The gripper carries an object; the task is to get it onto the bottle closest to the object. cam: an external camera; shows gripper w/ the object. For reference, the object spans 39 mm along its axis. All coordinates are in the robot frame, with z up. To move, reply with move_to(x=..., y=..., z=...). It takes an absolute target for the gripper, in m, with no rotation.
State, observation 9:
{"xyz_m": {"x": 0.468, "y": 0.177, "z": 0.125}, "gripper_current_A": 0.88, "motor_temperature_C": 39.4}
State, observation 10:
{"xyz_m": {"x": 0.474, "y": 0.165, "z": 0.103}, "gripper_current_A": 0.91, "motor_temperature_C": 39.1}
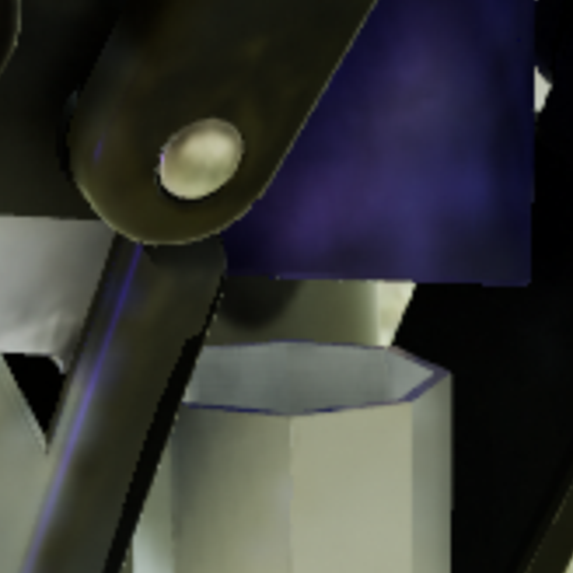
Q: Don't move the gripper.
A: move_to(x=0.474, y=0.165, z=0.103)

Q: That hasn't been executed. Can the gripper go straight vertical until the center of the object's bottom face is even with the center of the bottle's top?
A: move_to(x=0.474, y=0.165, z=0.096)

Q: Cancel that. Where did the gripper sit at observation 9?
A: {"x": 0.468, "y": 0.177, "z": 0.125}
